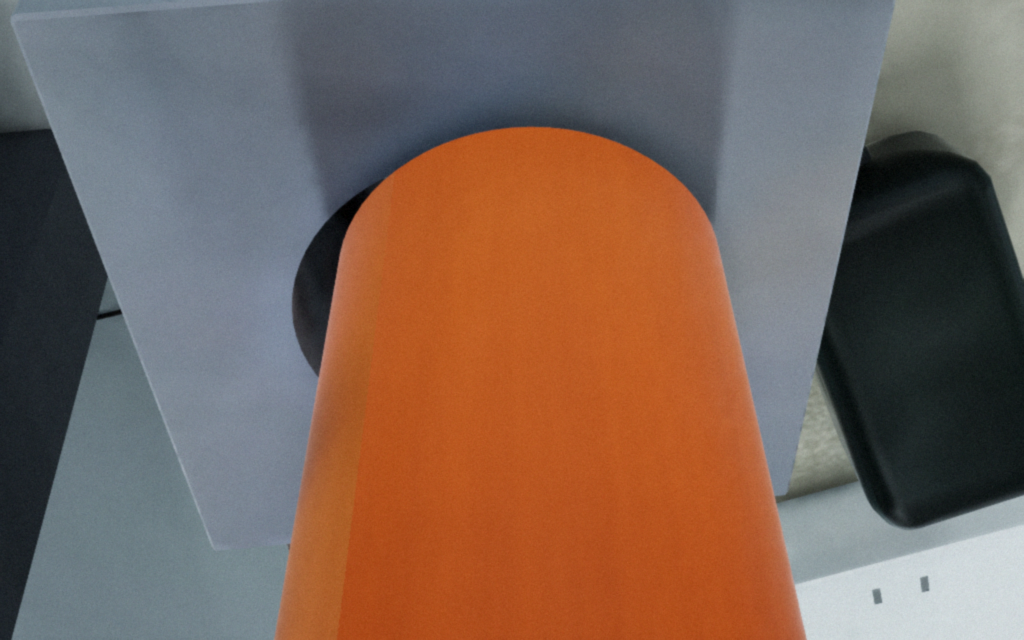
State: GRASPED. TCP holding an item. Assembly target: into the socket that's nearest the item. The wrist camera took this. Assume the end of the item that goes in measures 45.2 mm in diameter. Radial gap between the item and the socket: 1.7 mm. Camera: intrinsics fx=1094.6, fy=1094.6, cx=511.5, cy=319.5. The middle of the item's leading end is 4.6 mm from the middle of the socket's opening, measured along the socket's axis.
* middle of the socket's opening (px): (488, 311)
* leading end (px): (529, 283)
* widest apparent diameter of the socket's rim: 388 px
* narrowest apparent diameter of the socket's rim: 288 px
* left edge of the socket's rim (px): (295, 339)
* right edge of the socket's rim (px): (681, 283)
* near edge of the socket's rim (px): (462, 149)
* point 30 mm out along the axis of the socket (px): (512, 498)
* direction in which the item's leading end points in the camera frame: [-0.01, -0.68, 0.73]
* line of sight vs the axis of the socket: 42°
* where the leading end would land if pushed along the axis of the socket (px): (525, 259)
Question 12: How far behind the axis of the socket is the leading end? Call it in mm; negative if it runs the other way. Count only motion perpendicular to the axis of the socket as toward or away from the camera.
-8
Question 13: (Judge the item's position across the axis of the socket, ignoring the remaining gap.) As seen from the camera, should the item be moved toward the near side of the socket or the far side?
far
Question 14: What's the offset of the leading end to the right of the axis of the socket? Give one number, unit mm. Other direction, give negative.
+5
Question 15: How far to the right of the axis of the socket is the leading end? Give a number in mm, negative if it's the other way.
+5
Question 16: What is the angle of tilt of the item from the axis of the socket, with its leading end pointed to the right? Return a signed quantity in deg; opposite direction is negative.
+5
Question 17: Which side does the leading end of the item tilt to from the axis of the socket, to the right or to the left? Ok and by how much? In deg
5° right
